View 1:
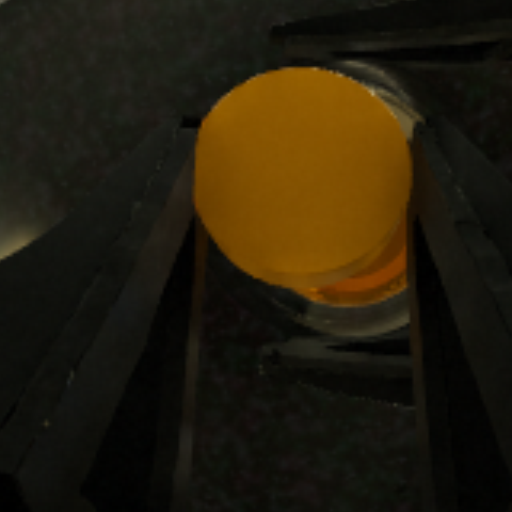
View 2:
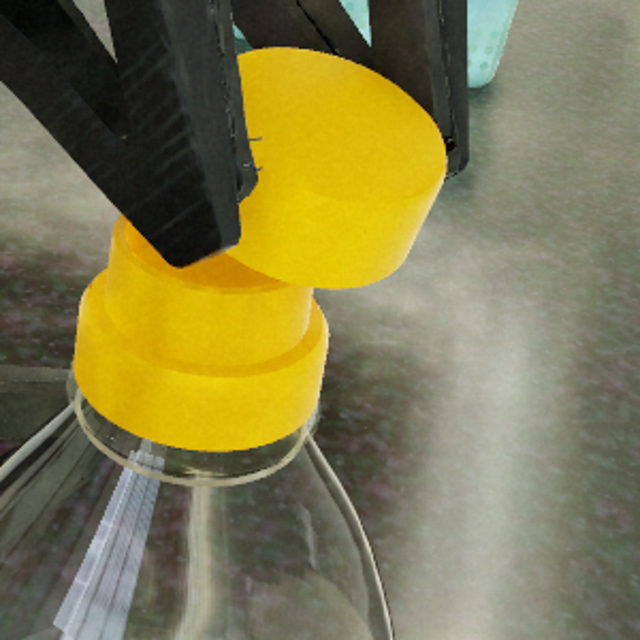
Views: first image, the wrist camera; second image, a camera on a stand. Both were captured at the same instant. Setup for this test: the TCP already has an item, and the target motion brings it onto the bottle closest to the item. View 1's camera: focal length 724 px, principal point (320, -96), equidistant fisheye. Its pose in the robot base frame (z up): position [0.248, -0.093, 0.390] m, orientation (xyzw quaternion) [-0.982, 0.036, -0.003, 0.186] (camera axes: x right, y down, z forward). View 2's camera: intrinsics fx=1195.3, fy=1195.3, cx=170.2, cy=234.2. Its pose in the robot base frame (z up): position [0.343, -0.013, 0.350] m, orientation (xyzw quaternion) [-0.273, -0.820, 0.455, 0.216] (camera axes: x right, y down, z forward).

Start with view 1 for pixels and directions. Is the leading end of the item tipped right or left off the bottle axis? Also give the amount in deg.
1 deg left

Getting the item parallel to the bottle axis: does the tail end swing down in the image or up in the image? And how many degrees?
14 deg down

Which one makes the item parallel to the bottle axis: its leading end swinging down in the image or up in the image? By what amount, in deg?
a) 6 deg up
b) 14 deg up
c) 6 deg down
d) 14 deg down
b

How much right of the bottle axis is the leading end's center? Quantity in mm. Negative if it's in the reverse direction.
-7.2

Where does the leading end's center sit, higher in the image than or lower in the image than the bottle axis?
higher
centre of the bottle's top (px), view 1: (351, 220)
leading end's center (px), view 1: (301, 189)
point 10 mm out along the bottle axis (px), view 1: (354, 225)
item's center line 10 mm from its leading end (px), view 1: (300, 171)
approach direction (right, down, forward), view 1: [0.01, 0.37, 0.93]
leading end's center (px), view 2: (295, 202)
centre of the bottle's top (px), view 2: (216, 235)
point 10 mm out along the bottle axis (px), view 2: (226, 161)
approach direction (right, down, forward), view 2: [-0.11, 0.86, 0.49]
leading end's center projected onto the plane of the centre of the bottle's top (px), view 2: (287, 241)
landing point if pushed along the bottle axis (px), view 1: (303, 188)

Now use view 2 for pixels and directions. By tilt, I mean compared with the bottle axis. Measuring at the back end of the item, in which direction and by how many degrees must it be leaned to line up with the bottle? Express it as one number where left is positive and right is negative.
+9°
